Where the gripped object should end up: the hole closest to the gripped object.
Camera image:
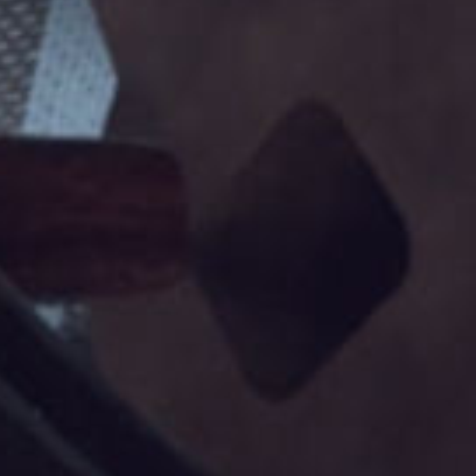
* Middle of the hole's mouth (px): [291, 250]
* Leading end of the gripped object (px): [136, 225]
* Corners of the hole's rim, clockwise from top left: [315, 76], [428, 256], [267, 424], [177, 245]
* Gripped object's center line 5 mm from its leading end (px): [83, 224]
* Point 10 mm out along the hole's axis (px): [190, 247]
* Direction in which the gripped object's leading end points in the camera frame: [0.81, 0.10, 0.58]
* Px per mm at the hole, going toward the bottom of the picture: 13.5
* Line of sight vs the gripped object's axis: 51°
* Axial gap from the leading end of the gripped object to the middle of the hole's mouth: 9.3 mm
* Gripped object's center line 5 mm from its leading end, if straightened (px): [83, 223]
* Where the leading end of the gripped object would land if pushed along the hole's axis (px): [228, 229]
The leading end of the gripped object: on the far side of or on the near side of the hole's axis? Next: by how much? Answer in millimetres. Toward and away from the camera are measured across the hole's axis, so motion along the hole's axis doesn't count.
Far side, 7.0 mm
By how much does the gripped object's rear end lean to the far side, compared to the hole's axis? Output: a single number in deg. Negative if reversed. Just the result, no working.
0
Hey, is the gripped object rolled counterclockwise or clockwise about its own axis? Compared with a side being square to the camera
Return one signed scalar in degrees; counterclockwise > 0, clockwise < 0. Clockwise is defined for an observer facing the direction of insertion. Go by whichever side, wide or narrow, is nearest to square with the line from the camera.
7
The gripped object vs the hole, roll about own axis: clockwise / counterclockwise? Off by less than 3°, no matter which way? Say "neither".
Clockwise
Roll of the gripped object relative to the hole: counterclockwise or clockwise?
Clockwise
